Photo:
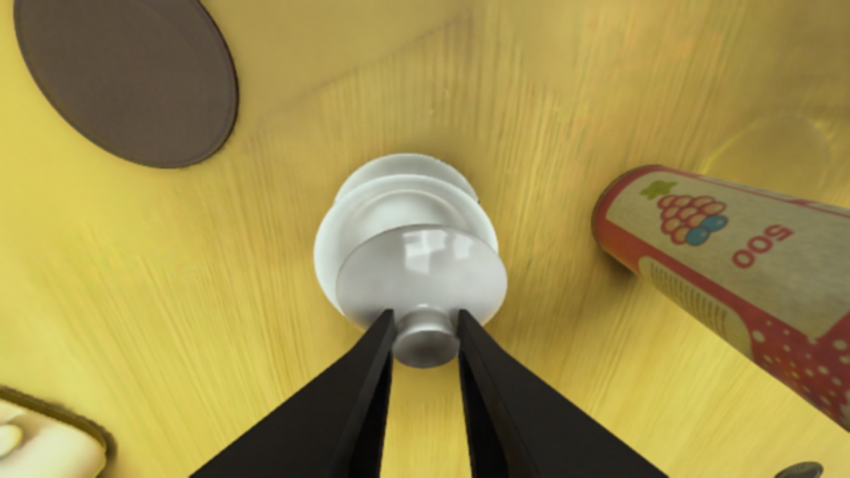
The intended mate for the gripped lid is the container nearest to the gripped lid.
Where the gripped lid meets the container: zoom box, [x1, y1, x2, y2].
[210, 120, 540, 450]
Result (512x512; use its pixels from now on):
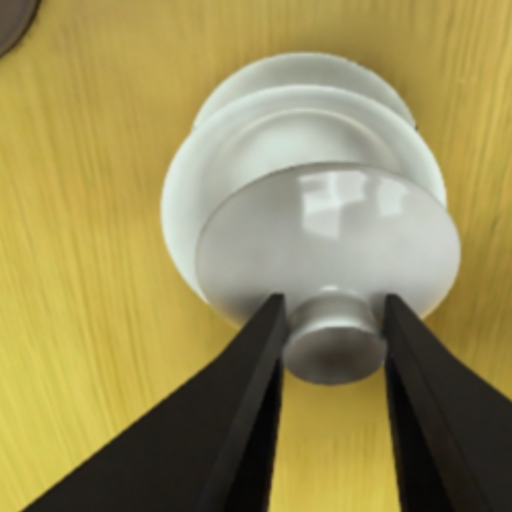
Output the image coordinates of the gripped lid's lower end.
(329, 268)
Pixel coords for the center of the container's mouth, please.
(305, 226)
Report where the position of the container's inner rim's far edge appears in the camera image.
(311, 330)
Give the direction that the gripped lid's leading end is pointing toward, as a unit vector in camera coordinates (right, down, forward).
[-0.06, -0.59, 0.80]
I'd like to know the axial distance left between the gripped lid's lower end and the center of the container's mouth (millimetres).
15
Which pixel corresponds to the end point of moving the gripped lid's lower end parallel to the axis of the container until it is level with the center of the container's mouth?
(326, 241)
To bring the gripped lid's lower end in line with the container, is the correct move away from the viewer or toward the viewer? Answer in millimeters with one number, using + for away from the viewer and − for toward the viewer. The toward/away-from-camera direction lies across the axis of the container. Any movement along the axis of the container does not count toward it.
-6
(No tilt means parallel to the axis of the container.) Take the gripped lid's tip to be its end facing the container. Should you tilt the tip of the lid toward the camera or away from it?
away
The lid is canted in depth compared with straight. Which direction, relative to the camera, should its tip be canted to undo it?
Away from the camera
